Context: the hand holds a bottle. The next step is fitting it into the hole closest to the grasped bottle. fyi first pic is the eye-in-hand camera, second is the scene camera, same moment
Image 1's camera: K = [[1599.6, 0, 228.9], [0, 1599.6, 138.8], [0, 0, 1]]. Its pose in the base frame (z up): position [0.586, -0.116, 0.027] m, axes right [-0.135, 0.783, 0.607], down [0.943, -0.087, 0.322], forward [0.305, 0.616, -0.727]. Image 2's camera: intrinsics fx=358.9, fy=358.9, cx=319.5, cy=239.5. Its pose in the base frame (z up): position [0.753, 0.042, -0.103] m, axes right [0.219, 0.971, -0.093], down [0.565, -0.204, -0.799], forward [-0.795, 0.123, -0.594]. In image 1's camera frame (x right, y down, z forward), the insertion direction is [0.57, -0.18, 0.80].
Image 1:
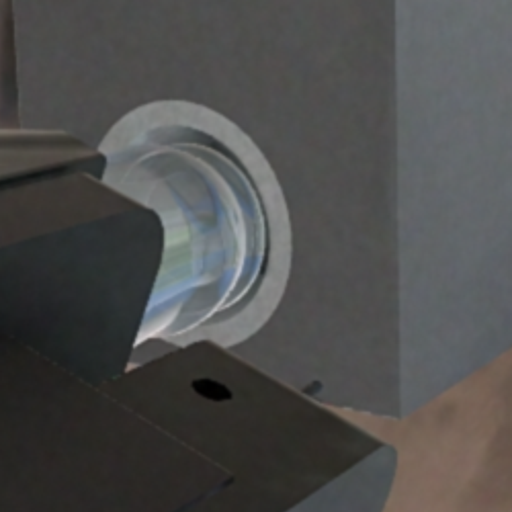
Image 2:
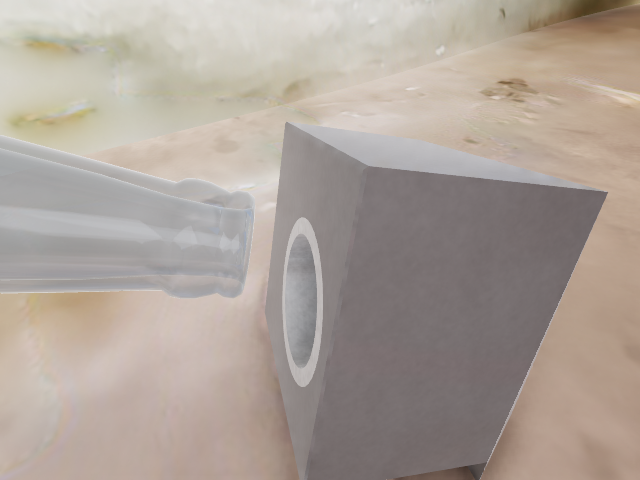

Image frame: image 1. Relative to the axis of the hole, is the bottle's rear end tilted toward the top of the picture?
yes
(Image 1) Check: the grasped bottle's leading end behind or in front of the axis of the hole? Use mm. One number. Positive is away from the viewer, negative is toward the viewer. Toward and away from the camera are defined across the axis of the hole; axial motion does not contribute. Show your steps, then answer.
Image 1: leading end at (197, 226), hole at (184, 226)
Image 2: leading end at (248, 245), hole at (298, 299)
Let g be the gap along the axis, d the offset away from image 1's camera, and s the offset downward in image 1
s ≈ 0.9 mm
In image 1 it looks -2.0 mm out along the axis: 0.63 g + 0.77 d = -2.0
In image 2 it looks 12.6 mm out along the axis: 0.97 g + 0.04 d - 0.23 s = 12.6
Solving: g = 13.8 mm, d = -13.9 mm
Answer: -13.9
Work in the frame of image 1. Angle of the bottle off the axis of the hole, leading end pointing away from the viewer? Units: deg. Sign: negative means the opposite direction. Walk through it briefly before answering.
Leading end at (197, 226)
10 mm back along its center line: (162, 236)
If it were straight, that would be at (159, 241)
The difference has a component of 4.5 px toward the viewer
At about 4.97 px/mm, that's 4.5 / 4.97 = 0.9 mm
Its rear end leans asin(0.9 / 10) = 5° that way, so its leading end points away from the viewer
Answer: 5
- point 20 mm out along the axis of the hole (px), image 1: (110, 253)
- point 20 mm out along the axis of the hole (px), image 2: (220, 299)
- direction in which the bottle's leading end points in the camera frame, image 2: [0.96, 0.13, 0.25]
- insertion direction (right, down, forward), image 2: [0.96, 0.04, 0.29]
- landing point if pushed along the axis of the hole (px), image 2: (301, 247)
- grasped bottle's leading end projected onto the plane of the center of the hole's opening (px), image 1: (246, 208)
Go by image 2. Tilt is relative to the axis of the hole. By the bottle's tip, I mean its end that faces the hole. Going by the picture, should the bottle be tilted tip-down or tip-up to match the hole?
tip-up
